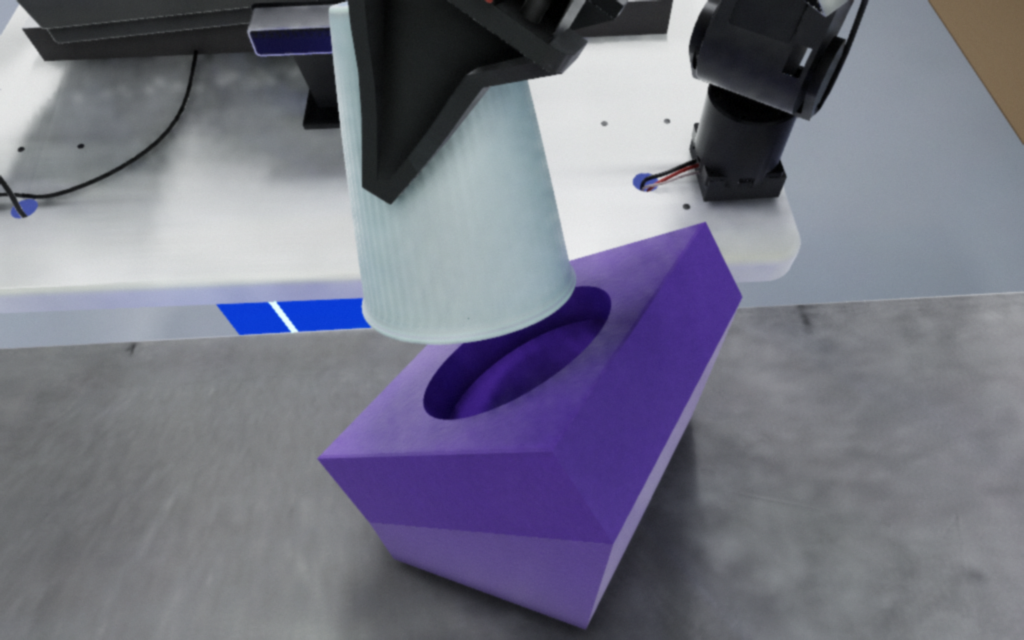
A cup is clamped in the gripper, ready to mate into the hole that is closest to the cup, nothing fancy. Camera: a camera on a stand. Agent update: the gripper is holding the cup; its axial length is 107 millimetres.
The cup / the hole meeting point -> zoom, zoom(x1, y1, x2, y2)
zoom(190, 50, 690, 550)
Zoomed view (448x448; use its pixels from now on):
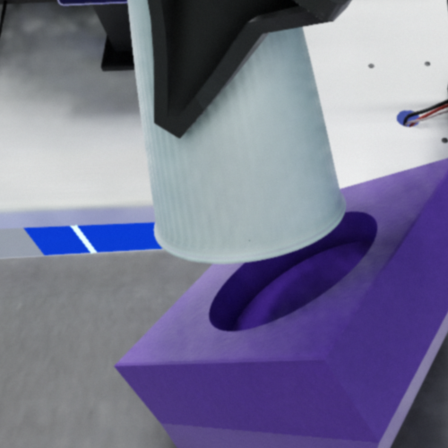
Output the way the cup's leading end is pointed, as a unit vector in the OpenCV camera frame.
[0.13, 0.87, 0.48]
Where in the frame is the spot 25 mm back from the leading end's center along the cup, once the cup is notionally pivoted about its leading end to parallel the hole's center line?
(219,167)
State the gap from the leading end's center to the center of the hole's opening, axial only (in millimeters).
33.1 mm
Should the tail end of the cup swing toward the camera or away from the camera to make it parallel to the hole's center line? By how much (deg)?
away, 13°
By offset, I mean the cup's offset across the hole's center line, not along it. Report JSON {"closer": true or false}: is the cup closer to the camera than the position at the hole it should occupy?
{"closer": true}
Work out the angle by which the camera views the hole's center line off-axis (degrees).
69°
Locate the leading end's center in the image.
(250,215)
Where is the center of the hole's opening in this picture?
(290,266)
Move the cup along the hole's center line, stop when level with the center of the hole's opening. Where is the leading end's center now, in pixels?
(288,274)
